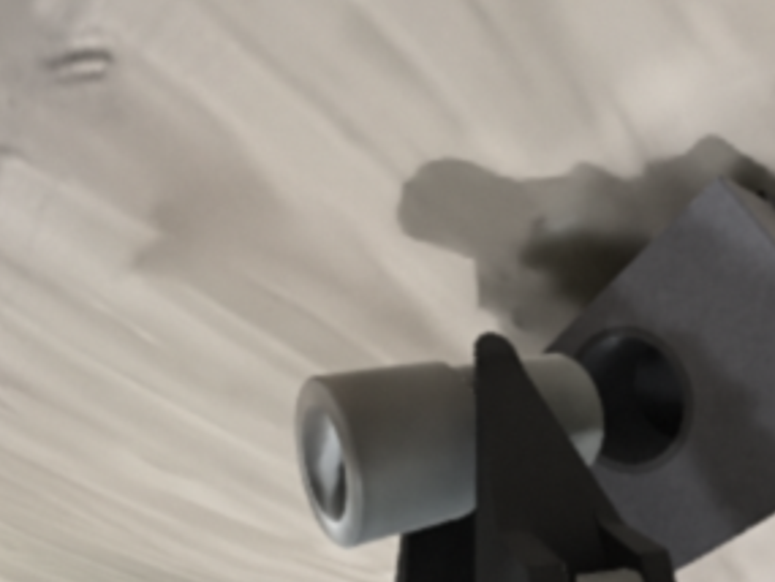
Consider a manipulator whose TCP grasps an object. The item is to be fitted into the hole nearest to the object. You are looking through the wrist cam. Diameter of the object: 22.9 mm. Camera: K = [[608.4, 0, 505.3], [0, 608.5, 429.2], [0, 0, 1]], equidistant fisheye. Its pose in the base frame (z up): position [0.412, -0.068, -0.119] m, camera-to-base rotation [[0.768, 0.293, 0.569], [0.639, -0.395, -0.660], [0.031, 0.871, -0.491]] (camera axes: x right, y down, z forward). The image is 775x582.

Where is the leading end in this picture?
[560, 415]
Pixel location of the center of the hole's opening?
[625, 401]
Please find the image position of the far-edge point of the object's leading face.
[523, 424]
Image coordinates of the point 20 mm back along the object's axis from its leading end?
[460, 435]
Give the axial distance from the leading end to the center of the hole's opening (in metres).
0.0159
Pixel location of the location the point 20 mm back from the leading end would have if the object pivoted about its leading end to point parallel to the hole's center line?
[477, 435]
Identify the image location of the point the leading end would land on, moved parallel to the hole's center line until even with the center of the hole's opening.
[609, 402]
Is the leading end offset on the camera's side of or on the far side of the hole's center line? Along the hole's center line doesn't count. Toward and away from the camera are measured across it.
Far side
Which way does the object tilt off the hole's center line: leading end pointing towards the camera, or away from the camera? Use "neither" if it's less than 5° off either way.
Towards
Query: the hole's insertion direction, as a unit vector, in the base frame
[0.87, 0.00, -0.48]
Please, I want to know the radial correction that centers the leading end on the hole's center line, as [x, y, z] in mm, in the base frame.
[0.6, 3.2, 1.1]
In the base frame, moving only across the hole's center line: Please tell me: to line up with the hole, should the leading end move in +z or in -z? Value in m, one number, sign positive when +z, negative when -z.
0.0011
